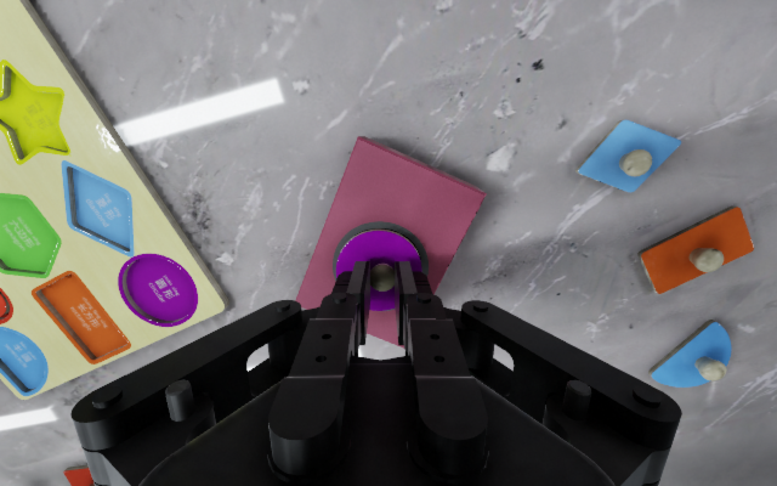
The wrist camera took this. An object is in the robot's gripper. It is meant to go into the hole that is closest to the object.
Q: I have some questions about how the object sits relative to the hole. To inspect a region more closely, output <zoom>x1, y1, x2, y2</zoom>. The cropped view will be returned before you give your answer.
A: <zoom>310, 190, 460, 340</zoom>
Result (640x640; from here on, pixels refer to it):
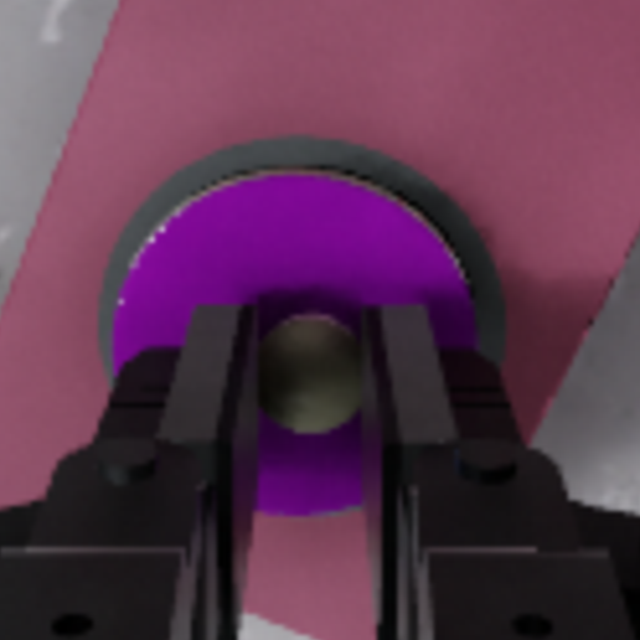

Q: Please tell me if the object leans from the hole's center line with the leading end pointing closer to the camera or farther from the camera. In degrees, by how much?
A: 1° farther
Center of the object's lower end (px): (295, 340)
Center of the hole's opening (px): (301, 334)
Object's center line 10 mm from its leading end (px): (293, 373)
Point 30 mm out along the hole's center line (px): (280, 443)
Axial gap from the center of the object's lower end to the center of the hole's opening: 5.1 mm
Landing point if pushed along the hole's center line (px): (298, 324)
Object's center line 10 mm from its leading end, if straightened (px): (289, 374)
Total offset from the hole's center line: 1.3 mm
